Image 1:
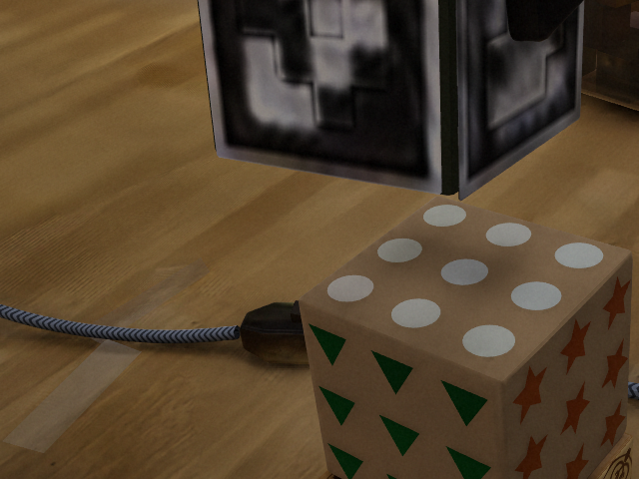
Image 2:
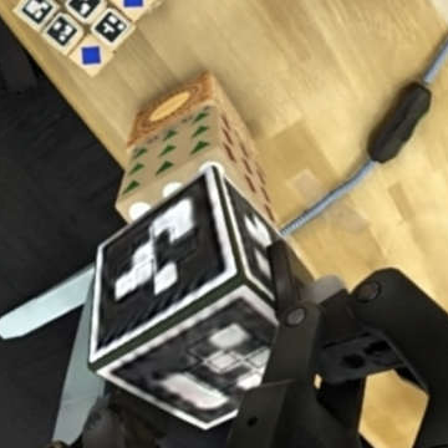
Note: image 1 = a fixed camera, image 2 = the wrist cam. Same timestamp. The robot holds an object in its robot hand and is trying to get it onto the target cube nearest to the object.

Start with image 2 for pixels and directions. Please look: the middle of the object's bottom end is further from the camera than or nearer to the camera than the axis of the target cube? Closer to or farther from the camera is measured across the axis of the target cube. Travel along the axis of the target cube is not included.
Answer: Nearer
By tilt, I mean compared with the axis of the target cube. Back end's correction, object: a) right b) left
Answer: b
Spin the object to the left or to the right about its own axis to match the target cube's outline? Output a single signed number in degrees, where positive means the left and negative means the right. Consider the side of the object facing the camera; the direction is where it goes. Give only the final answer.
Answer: -6
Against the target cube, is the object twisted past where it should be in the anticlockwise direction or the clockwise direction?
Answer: anticlockwise
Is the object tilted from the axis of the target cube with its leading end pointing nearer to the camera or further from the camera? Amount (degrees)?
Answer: Nearer, 5°
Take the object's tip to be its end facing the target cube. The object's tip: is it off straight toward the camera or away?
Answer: Toward, by 5°.
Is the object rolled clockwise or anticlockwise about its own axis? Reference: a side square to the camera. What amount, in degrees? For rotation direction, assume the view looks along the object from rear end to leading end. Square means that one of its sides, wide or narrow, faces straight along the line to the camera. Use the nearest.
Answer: Anticlockwise, 32°
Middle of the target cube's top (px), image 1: (464, 269)
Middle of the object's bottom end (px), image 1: (401, 139)
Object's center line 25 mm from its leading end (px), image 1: (397, 18)
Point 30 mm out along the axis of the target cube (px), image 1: (457, 151)
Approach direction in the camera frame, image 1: [0.13, 0.85, 0.51]
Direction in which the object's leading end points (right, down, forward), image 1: [0.07, 0.91, 0.41]
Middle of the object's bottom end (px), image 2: (198, 249)
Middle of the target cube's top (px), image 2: (199, 224)
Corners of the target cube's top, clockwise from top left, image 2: (114, 209), (219, 148), (280, 237), (182, 287)
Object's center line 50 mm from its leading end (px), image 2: (215, 357)
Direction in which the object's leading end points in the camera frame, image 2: [-0.13, -0.54, 0.83]
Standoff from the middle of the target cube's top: 36 mm
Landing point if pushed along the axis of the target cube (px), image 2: (197, 200)
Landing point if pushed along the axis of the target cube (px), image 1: (415, 285)
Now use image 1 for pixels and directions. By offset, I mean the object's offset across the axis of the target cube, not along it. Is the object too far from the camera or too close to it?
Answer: Too close to the camera, by 5 mm.
